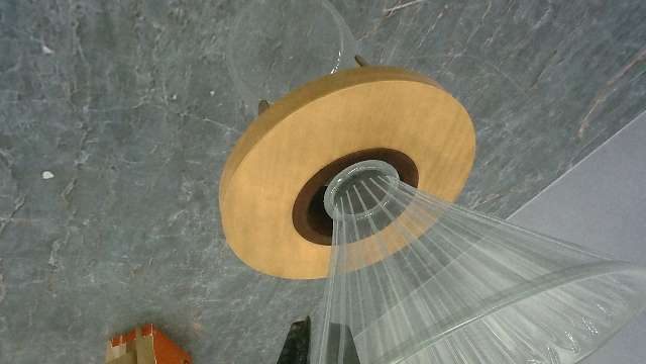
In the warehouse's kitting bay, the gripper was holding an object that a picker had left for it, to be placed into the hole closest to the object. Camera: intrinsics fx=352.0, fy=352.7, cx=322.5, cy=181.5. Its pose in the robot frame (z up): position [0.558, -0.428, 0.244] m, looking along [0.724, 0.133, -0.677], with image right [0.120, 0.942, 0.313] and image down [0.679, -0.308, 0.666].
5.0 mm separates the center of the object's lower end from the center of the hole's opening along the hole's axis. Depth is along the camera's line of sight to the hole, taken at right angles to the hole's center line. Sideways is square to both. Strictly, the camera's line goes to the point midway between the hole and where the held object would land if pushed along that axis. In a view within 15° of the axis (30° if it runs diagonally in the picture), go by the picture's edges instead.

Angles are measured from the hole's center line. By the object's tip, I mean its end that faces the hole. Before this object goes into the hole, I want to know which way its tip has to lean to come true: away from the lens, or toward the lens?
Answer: Toward the lens

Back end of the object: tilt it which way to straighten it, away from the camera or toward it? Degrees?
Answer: Away from the camera, 3°

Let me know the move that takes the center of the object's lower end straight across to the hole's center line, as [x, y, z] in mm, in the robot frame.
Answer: [12.9, -0.1, 0.0]

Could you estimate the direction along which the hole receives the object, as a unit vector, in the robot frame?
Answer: [0.00, 0.00, -1.00]

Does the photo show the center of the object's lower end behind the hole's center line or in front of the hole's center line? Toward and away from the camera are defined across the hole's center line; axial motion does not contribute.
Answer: In front

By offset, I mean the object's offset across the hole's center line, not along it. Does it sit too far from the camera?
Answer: No.

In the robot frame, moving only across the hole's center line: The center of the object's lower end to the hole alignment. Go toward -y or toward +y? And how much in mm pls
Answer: 0 mm

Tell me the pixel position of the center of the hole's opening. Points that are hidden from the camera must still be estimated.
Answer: (357, 202)

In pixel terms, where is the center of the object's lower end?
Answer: (361, 191)

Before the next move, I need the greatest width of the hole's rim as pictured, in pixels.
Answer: 102

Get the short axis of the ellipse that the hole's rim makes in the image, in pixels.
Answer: 62

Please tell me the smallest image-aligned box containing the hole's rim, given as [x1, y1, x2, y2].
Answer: [309, 163, 404, 236]

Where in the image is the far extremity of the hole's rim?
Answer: (371, 227)

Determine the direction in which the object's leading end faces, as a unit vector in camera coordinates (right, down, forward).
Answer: [-0.30, -0.62, 0.72]

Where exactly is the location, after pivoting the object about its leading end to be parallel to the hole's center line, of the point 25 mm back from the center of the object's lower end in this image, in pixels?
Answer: (386, 237)

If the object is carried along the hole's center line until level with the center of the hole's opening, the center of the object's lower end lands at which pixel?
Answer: (356, 183)
